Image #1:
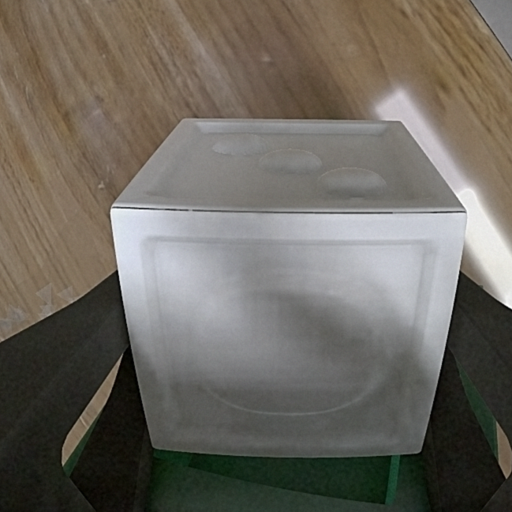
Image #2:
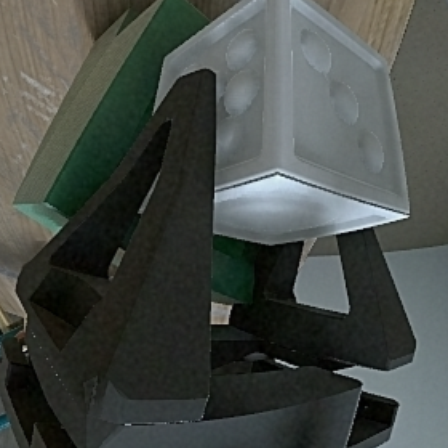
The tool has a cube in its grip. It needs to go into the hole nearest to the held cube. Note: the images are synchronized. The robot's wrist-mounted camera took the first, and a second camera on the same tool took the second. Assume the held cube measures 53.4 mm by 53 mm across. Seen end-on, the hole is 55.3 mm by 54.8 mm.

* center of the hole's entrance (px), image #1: (290, 391)
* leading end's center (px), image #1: (288, 372)
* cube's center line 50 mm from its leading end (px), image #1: (290, 169)
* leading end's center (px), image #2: (216, 155)
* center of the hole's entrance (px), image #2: (205, 159)
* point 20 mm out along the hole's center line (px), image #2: (243, 148)
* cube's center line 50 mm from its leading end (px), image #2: (340, 104)
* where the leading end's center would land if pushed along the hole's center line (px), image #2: (204, 158)
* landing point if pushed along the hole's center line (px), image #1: (288, 391)

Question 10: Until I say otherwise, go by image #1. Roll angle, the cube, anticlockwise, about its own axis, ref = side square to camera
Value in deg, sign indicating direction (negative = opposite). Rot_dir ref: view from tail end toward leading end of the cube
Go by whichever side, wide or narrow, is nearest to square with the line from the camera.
-0.5

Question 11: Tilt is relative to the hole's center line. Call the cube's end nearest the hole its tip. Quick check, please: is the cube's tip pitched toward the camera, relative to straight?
Yes

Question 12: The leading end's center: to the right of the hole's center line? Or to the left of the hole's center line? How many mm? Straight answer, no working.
left, 1 mm

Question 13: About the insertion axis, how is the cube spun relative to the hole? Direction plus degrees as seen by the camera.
CCW 12.7°

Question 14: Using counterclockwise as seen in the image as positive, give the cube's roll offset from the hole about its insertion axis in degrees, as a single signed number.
12.7
